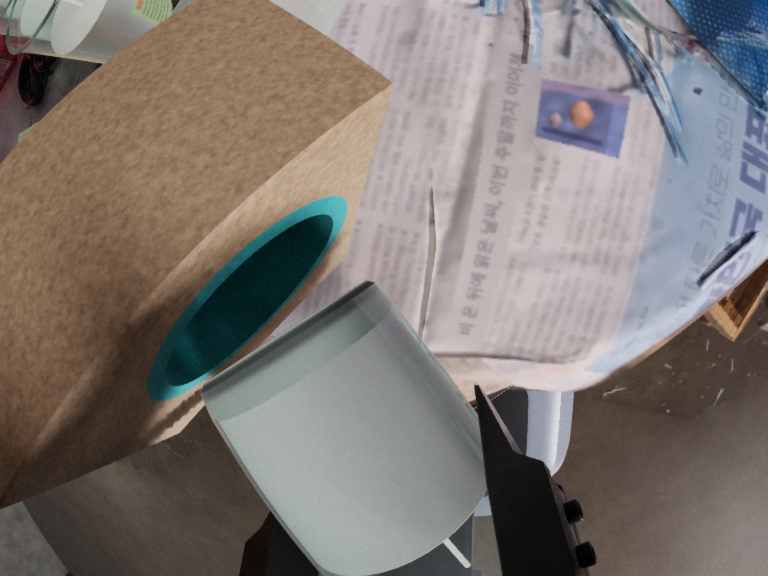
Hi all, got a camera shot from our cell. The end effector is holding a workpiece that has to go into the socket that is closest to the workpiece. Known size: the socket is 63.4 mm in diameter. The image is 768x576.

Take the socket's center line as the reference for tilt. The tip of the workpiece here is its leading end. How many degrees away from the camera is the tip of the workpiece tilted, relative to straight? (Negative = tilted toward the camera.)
-8°
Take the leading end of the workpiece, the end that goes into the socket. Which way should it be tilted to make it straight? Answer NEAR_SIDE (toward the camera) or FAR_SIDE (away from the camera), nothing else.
FAR_SIDE
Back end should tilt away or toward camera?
toward
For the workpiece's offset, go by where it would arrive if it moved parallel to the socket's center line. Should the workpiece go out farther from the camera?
Yes
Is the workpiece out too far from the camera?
No
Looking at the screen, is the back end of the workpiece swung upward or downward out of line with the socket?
downward
